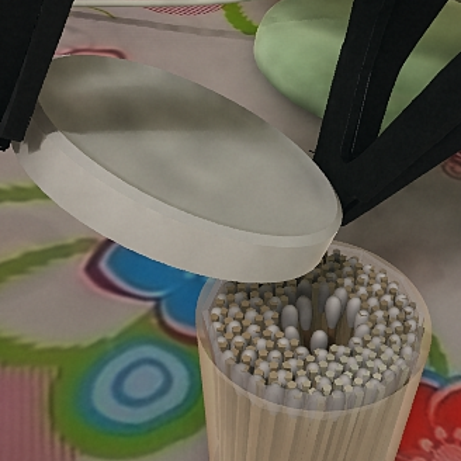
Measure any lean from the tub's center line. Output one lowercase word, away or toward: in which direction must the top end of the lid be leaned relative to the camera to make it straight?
toward
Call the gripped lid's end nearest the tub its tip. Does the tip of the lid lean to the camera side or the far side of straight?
It leans to the camera side, by 8°.
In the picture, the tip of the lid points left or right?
left
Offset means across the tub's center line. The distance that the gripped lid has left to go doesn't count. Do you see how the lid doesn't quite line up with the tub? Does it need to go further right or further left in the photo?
It needs to go further right.
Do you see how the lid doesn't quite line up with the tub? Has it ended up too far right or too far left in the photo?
It's ended up too far left.
